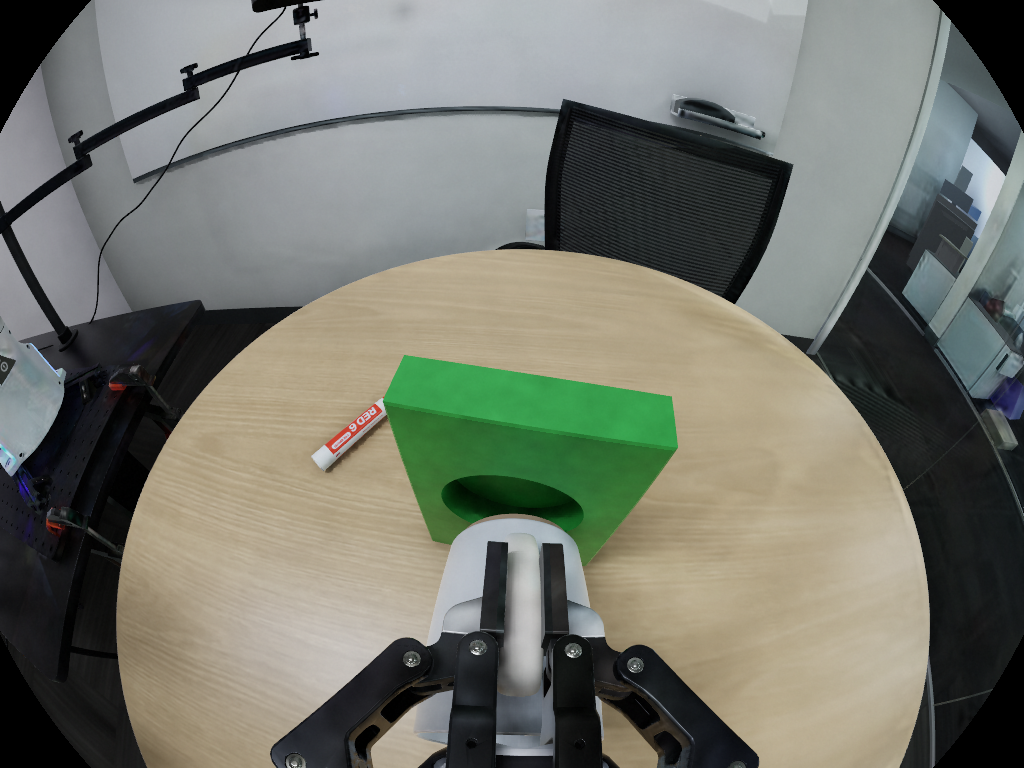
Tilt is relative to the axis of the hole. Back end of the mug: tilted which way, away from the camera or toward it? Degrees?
Toward the camera, 17°
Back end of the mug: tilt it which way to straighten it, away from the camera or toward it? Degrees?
Away from the camera, 17°
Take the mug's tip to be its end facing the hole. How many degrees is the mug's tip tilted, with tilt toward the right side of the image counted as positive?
-6°
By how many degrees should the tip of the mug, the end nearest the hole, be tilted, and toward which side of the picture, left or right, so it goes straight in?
6° to the right
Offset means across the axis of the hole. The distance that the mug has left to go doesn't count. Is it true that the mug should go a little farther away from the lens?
No
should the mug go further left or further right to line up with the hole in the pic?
further left
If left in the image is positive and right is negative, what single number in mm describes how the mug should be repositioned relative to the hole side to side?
+6 mm
